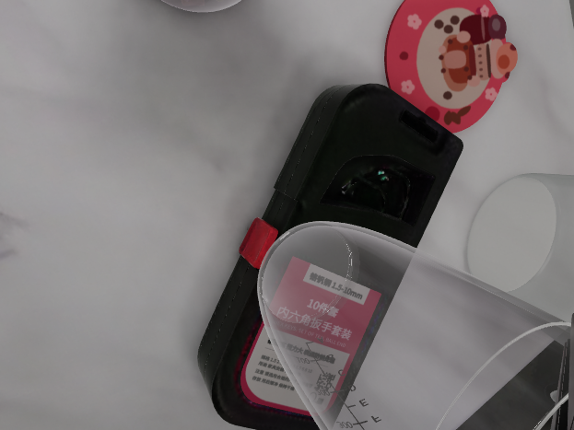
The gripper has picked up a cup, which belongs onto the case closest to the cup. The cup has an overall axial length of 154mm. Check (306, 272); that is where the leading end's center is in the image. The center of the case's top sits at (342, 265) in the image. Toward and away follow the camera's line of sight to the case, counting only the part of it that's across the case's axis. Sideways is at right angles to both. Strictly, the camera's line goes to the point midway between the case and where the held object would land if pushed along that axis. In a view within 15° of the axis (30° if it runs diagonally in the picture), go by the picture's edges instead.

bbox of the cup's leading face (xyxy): [256, 220, 351, 322]
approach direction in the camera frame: [-0.43, -0.15, 0.89]
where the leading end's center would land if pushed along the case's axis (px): (303, 269)
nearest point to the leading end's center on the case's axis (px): (346, 268)
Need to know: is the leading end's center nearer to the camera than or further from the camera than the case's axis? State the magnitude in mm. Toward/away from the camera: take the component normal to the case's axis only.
nearer, 21.3 mm
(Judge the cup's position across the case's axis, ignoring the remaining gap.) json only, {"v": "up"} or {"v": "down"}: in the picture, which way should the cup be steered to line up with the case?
{"v": "up"}
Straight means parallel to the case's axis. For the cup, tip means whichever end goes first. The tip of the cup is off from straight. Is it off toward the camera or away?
toward
